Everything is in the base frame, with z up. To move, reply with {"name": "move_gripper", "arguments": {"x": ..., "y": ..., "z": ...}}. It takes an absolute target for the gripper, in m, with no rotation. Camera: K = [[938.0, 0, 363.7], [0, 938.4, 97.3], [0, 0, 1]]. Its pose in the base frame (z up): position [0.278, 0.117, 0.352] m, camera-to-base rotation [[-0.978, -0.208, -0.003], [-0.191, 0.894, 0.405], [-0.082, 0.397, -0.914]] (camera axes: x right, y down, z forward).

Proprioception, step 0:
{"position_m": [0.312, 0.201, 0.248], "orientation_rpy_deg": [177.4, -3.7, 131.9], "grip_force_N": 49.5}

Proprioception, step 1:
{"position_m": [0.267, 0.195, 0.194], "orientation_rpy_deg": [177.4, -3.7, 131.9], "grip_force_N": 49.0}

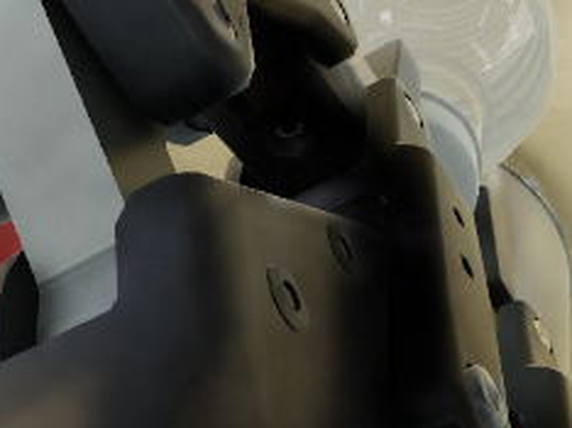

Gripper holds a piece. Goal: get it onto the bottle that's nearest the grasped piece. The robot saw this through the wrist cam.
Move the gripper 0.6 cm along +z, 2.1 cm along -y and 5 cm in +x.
{"name": "move_gripper", "arguments": {"x": 0.317, "y": 0.174, "z": 0.200}}
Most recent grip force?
49.0 N
